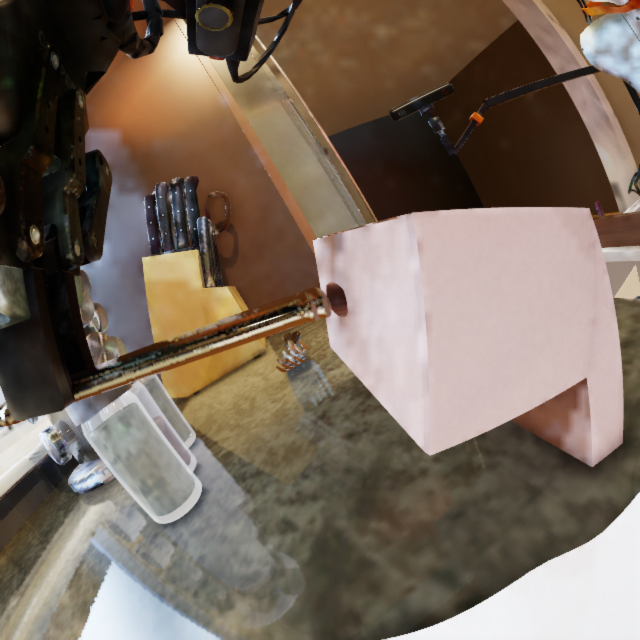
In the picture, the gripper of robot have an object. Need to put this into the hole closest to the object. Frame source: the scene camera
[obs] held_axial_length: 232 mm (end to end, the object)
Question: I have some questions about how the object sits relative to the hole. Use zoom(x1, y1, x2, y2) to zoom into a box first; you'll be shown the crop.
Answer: zoom(90, 150, 450, 510)
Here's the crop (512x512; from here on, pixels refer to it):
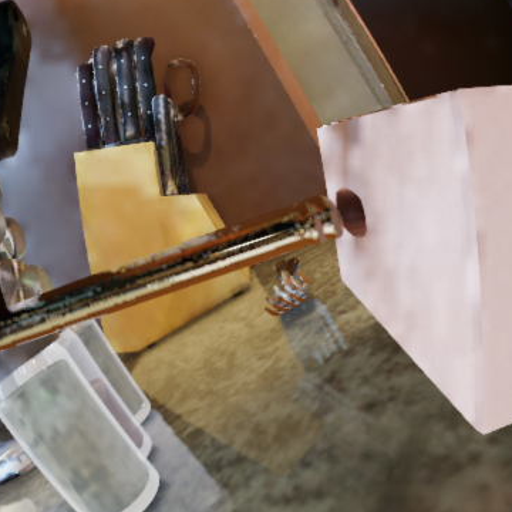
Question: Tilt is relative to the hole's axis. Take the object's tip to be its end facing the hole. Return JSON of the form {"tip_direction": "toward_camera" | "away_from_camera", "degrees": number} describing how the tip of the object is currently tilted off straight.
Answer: {"tip_direction": "away_from_camera", "degrees": 5}
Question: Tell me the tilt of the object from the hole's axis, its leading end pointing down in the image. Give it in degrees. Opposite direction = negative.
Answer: -7
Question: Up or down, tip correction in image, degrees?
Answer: Down 7°
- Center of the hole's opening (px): (349, 212)
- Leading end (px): (332, 213)
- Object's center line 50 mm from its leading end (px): (91, 297)
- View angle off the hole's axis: 77 degrees
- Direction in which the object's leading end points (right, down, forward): [0.91, -0.32, 0.25]
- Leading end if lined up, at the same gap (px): (333, 215)
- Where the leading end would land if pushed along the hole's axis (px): (348, 210)
